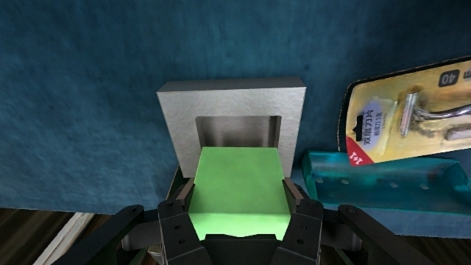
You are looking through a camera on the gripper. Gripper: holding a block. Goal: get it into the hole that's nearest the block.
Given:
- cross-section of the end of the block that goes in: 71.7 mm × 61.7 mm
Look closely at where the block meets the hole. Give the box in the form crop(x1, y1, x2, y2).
crop(140, 75, 330, 265)
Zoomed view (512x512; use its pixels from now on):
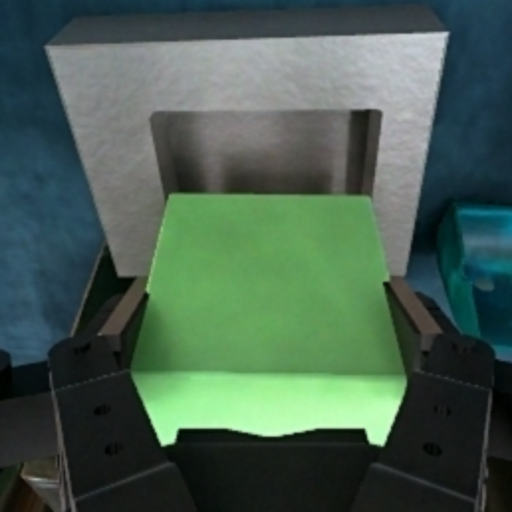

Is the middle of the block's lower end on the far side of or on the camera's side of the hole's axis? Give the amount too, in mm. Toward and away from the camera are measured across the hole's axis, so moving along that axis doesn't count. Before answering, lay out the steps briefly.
Leading end at (268,250), hole at (266,190)
Gap along the axis ≈ 3.8 mm
Pushed straight in, it lands at (268,243)
Its miss has a component of 52.7 px away from the camera
Scale that way ≈ 1.97 px/mm
Offset = 52.7 / 1.97 = 26.8 mm
=> far side, 26.8 mm

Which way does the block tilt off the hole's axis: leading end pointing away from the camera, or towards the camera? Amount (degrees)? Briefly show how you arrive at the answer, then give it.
Leading end at (268,250)
50 mm back along its center line: (262,376)
If it were straight, that would be at (263,372)
The difference has a component of 3.7 px away from the camera
At about 1.85 px/mm, that's 3.7 / 1.85 = 2.0 mm
Its tail end leans asin(2.0 / 50) = 2° that way, so its leading end points towards the camera
=> towards, 2°

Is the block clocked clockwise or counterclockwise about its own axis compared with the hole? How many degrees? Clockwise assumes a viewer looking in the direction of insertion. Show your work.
Across its leading end, its midline runs from (177,248) to (360,253)
Matched to the hole, that would run from (177,250) to (360,250)
So it's rolled about 2° clockwise
=> clockwise, 2°

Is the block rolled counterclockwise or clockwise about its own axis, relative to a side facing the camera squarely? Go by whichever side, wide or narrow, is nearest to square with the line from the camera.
counterclockwise
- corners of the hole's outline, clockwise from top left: (145,111), (383,105), (366,254), (176,255)
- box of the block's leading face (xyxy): [167, 190, 370, 301]
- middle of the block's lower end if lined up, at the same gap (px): (266,197)
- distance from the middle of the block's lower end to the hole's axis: 26.7 mm
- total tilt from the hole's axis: 2°
